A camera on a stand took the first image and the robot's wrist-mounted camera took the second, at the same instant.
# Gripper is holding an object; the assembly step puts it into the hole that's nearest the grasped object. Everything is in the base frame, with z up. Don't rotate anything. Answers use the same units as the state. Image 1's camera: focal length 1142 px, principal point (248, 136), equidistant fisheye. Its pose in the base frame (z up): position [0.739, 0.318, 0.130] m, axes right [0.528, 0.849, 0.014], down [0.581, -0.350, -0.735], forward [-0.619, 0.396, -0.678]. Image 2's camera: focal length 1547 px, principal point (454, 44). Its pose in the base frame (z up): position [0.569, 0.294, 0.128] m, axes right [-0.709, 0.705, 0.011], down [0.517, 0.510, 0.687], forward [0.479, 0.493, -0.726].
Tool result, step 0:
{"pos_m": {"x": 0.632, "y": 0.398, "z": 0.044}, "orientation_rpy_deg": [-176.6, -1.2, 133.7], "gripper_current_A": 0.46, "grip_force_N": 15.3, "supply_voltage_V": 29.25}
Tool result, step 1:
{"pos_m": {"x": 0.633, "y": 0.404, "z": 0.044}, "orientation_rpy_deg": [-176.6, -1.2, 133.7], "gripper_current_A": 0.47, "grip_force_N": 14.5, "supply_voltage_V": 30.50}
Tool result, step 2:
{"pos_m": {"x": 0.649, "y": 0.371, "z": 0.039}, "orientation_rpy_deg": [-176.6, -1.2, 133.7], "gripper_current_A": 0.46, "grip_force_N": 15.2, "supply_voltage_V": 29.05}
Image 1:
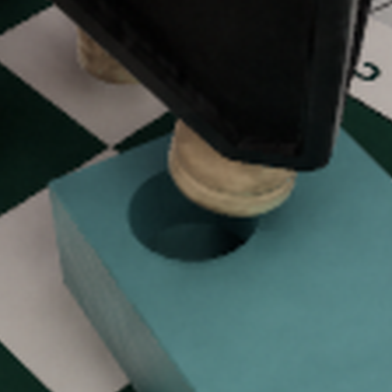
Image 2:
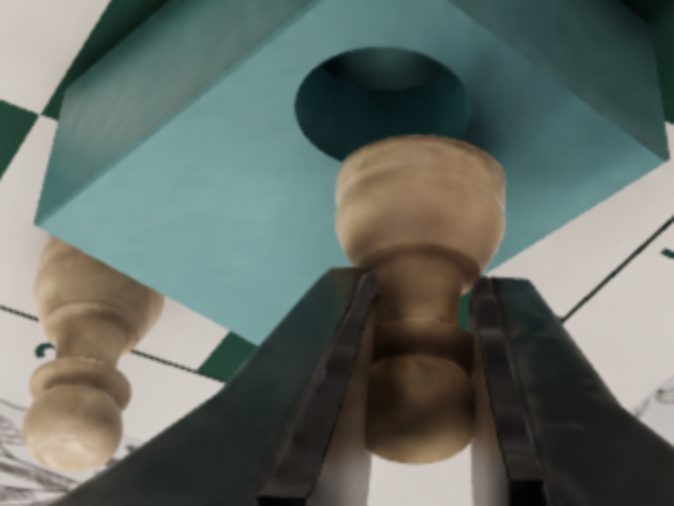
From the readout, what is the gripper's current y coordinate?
0.371
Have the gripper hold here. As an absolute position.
{"x": 0.649, "y": 0.371, "z": 0.039}
